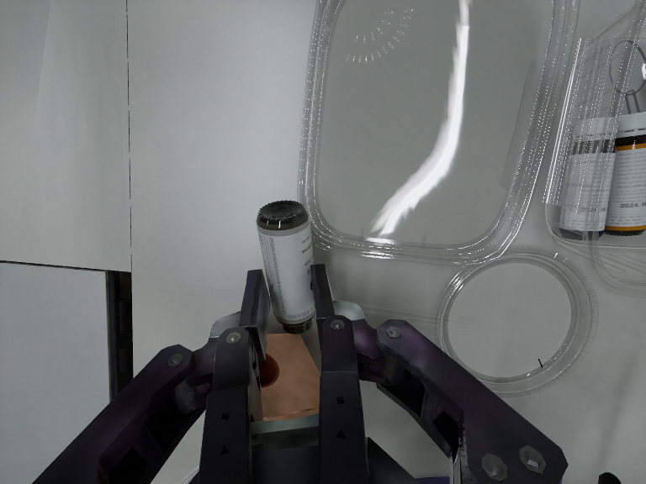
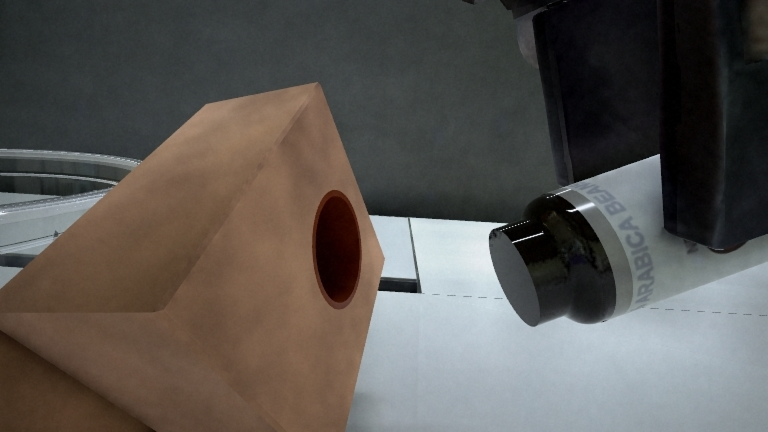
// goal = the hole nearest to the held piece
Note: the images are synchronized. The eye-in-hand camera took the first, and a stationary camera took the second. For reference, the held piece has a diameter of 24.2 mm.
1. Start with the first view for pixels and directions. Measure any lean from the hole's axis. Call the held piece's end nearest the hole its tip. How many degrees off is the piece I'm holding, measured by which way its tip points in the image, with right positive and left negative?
22°
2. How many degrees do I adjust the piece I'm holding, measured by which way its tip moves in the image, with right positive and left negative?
-22°
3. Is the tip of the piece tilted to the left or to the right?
The tip is tilted to the right.
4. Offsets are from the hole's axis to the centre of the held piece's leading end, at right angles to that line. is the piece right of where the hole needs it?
yes
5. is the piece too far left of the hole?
no
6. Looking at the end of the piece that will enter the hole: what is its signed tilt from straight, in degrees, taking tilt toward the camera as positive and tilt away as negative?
-12°
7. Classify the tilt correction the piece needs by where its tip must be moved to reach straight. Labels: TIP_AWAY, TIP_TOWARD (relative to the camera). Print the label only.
TIP_TOWARD
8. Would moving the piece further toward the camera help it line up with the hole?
Yes
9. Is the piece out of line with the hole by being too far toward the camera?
No
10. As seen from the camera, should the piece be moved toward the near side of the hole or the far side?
near
